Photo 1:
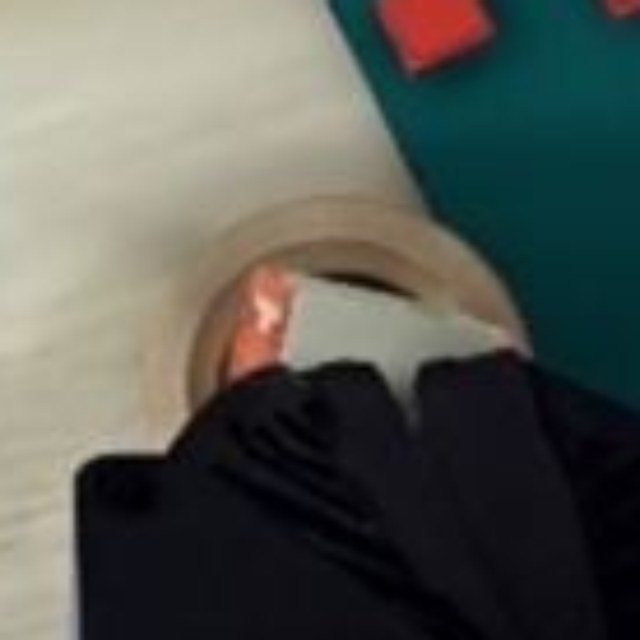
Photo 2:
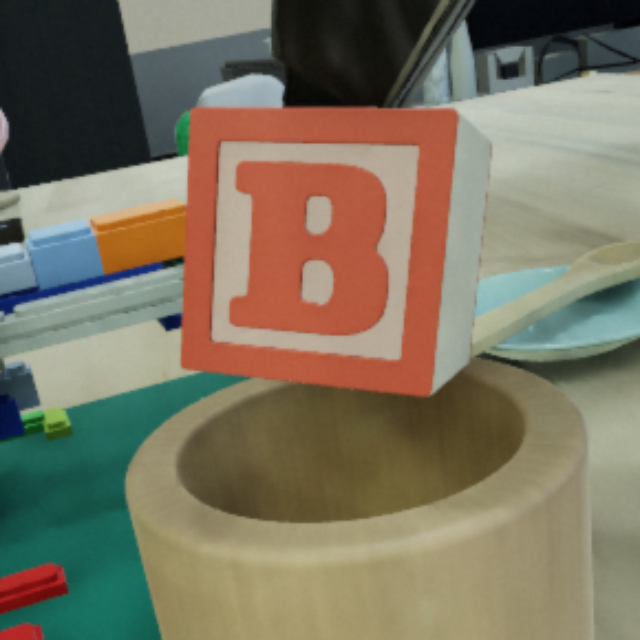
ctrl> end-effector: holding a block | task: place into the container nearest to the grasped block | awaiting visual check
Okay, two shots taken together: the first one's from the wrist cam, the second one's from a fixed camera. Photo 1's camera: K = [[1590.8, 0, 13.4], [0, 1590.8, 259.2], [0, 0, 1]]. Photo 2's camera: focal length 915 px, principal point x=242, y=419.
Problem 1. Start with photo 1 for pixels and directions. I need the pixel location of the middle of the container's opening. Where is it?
x=334, y=385
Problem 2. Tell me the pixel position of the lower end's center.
x=332, y=383
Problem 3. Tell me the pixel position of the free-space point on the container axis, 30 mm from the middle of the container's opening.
x=330, y=378
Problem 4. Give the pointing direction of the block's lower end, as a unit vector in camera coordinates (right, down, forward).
[-0.01, -0.09, 1.00]
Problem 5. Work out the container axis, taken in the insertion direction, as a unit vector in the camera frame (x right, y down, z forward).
[0.21, 0.11, 0.97]
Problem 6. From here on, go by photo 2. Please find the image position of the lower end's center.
x=335, y=366
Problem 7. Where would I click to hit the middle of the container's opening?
x=345, y=431
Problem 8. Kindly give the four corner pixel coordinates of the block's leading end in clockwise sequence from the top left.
x=179, y=369, x=267, y=343, x=469, y=363, x=430, y=398
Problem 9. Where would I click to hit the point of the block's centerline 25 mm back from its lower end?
x=351, y=158
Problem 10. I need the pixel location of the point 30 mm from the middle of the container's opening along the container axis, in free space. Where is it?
x=311, y=199
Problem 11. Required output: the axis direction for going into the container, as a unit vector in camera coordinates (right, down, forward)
[0.17, 0.91, 0.39]
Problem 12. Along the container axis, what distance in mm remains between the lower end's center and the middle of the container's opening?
9.1 mm
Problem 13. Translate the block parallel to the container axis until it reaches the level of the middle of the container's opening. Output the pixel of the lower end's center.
x=345, y=431
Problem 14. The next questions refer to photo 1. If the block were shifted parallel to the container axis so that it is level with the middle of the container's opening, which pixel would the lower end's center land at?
x=334, y=385
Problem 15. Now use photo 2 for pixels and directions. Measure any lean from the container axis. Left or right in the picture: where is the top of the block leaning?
Right
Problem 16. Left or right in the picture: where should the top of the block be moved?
Left
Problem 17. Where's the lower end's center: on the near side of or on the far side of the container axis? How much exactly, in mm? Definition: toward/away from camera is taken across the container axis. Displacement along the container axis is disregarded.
Near side, 0.1 mm
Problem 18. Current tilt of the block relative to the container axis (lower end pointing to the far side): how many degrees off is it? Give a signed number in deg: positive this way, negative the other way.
-11.8
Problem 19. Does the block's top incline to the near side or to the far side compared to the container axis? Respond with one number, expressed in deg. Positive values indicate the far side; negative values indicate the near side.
+11.8
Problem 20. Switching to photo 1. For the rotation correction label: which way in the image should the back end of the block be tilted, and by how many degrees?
Left, 12.4°
